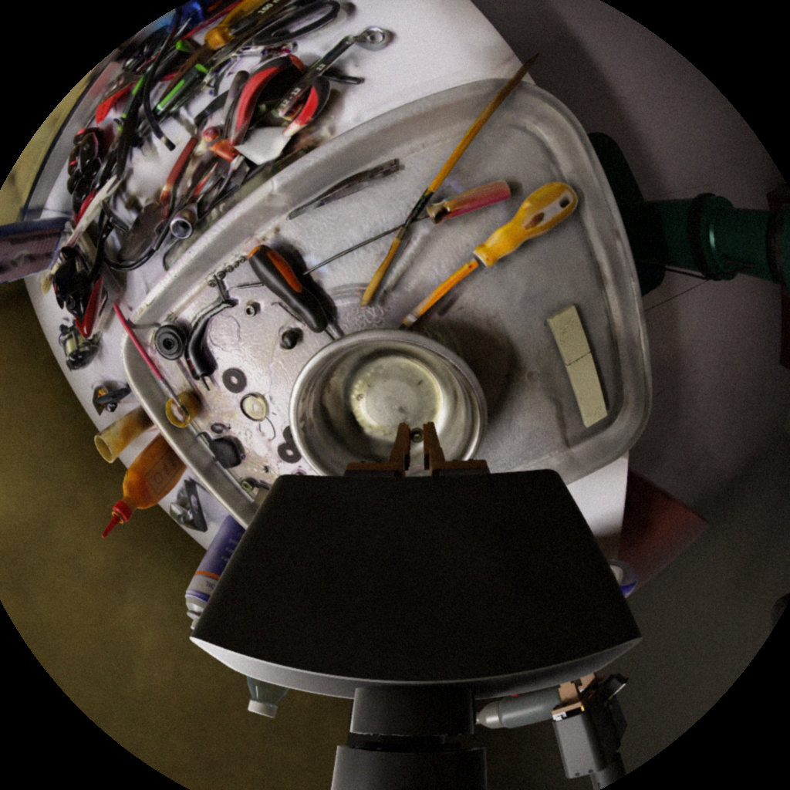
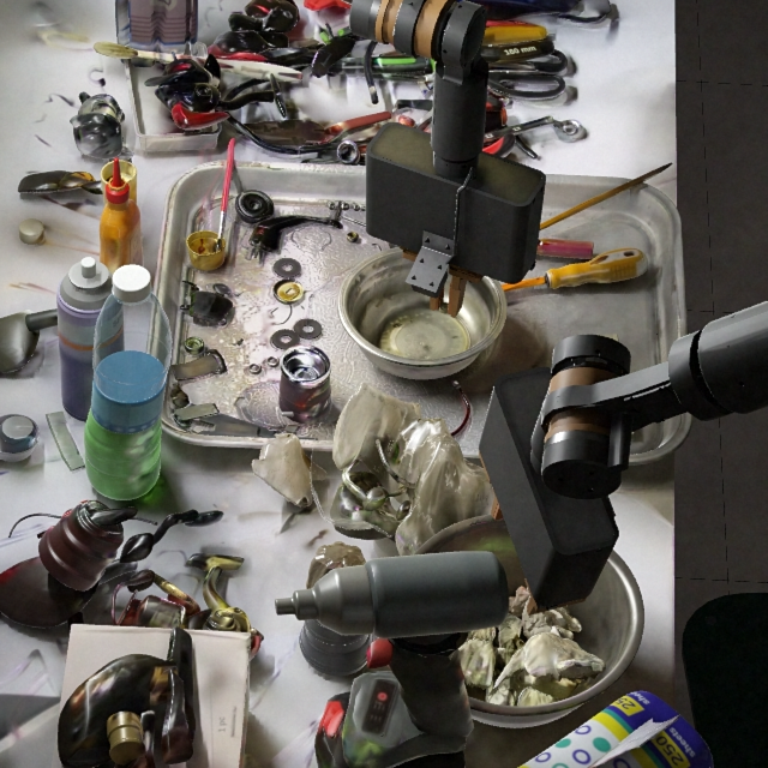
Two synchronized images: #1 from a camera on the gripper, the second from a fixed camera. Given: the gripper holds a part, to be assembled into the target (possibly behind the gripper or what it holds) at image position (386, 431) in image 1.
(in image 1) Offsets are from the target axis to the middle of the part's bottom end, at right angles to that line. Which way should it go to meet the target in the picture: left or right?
Left
